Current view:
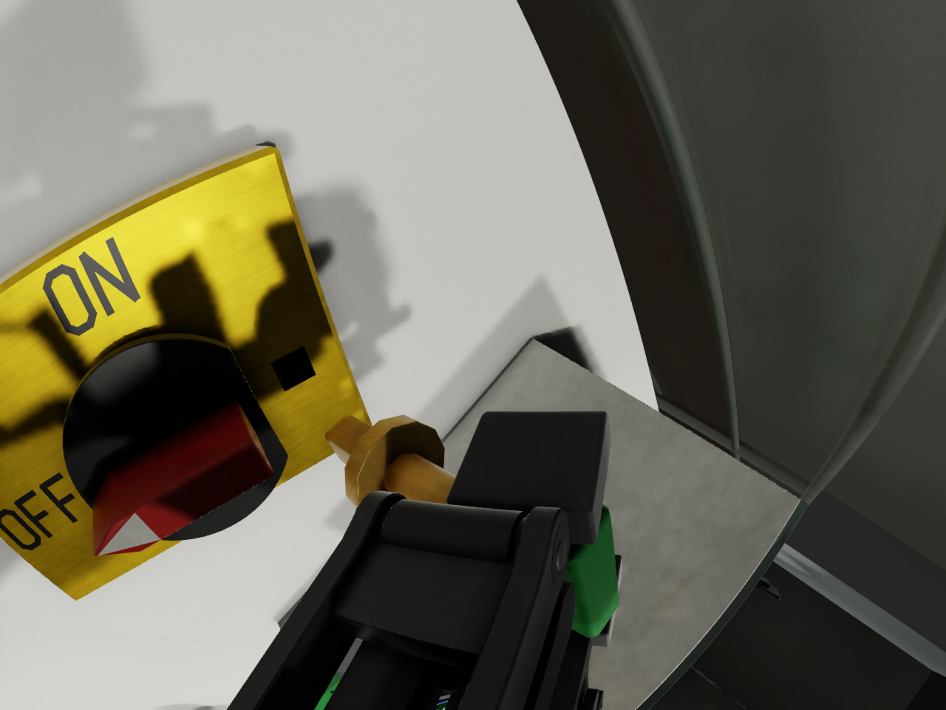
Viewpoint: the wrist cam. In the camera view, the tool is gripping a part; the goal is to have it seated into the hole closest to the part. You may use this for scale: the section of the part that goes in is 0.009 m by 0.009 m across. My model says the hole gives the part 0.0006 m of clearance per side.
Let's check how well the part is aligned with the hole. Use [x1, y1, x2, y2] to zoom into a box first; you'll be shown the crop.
[210, 250, 490, 530]
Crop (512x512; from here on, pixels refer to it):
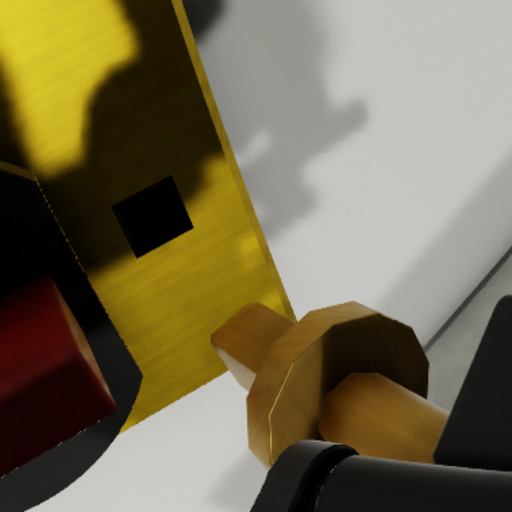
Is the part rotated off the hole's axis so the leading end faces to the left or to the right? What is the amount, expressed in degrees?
Left, 12°
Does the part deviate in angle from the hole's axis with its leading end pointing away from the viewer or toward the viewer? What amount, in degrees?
Away, 7°
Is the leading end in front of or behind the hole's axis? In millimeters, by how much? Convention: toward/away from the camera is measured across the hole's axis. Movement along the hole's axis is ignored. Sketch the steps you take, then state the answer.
Leading end at [238, 337], hole at [153, 217]
Gap along the axis ≈ 36.0 mm
Pushed straight in, it lands at [160, 224]
Its miss has a component of 9.5 px away from the viewer
Scale that way ≈ 4.86 px/mm
Offset = 9.5 / 4.86 = 2.0 mm
Answer: Behind, 2.0 mm
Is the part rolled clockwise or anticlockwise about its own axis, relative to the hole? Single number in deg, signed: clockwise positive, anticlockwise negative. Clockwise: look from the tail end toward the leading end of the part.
-5
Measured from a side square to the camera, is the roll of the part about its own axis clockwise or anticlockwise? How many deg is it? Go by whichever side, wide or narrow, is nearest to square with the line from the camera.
Clockwise, 19°
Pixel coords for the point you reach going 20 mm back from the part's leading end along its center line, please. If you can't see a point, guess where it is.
[320, 390]
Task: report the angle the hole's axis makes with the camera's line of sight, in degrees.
32°
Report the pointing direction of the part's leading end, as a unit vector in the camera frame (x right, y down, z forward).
[-0.72, -0.20, 0.67]
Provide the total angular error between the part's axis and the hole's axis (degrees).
14°
